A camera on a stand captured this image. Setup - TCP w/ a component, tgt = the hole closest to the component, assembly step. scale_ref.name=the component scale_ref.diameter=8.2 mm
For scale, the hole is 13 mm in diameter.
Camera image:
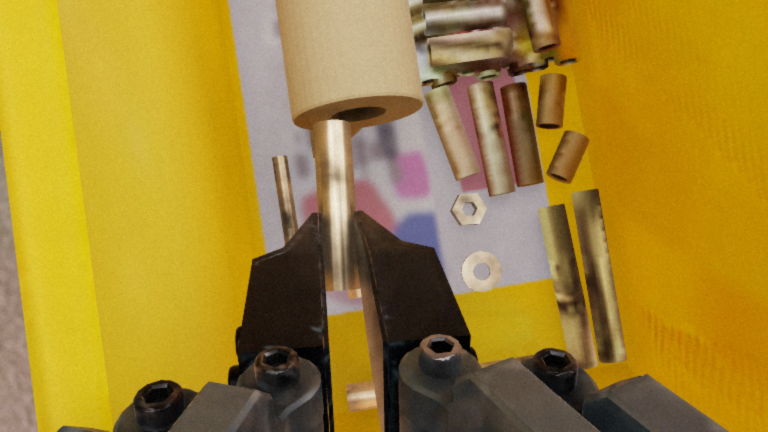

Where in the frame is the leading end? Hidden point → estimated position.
(331, 124)

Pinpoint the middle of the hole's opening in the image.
(358, 114)

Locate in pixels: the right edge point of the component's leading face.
(350, 123)

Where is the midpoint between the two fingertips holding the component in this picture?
(337, 219)

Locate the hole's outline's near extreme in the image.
(358, 107)

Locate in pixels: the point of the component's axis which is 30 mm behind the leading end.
(340, 257)

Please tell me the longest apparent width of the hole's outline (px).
57 px

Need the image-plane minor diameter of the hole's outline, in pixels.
13 px

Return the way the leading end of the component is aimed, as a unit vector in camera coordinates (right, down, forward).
[-0.07, -0.99, 0.08]

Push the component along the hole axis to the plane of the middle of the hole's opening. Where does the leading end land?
(330, 113)

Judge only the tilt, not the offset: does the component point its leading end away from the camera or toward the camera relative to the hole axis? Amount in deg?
Away, 1 degree

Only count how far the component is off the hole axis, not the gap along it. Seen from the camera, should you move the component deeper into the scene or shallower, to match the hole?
Deeper

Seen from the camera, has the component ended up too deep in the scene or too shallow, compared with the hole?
Too shallow

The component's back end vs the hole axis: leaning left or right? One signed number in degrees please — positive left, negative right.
5

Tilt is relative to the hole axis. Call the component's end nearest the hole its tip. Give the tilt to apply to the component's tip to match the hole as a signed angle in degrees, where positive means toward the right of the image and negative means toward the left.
-5°

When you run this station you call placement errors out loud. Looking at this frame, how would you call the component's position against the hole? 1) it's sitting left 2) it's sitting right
1

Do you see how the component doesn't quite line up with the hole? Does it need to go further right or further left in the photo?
It needs to go further right.
